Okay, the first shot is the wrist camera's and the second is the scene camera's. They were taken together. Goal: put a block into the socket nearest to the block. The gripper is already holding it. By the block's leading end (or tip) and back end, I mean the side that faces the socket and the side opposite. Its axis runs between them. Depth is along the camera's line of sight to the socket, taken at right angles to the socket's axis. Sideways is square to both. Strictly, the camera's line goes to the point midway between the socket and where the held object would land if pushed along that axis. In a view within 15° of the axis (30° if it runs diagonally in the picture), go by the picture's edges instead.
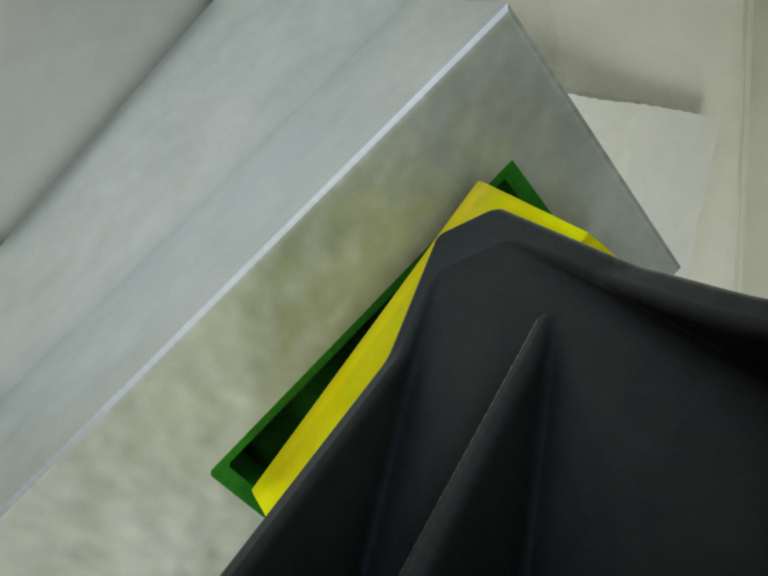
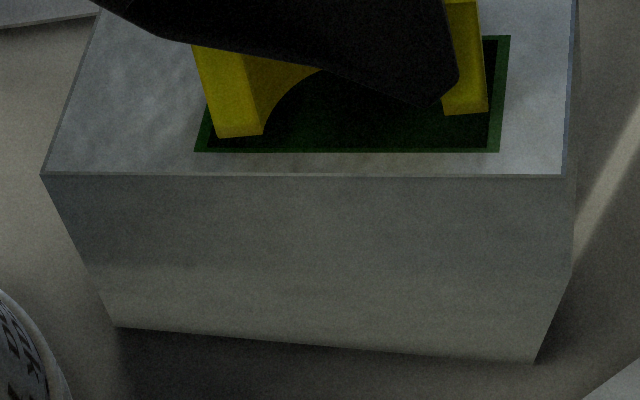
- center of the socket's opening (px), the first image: (427, 380)
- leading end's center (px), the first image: (425, 380)
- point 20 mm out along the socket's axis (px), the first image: (486, 430)
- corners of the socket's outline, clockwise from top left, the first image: (504, 178), (601, 307), (354, 567), (225, 463)
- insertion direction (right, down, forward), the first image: [-0.41, -0.30, 0.86]
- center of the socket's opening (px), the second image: (353, 93)
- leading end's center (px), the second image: (351, 79)
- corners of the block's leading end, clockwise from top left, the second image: (226, 48), (480, 20), (489, 113), (218, 140)
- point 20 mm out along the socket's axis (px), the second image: (339, 31)
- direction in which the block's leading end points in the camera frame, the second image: [0.16, 0.65, 0.74]
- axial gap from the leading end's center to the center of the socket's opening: 2.6 mm
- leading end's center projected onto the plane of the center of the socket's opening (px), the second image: (353, 87)
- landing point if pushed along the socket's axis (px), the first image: (419, 374)

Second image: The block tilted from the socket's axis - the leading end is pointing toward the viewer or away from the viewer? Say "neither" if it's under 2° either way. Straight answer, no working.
neither

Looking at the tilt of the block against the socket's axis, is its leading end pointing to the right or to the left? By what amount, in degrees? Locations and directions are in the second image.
1° left

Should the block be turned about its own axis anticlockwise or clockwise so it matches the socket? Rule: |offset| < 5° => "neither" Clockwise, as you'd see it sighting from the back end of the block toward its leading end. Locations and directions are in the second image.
clockwise

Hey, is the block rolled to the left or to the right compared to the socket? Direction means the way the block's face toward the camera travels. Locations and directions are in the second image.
right

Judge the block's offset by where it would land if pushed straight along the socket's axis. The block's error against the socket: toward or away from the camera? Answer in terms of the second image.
Away

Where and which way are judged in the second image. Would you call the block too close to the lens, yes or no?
No

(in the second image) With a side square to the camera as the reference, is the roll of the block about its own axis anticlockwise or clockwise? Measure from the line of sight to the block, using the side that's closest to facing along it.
clockwise
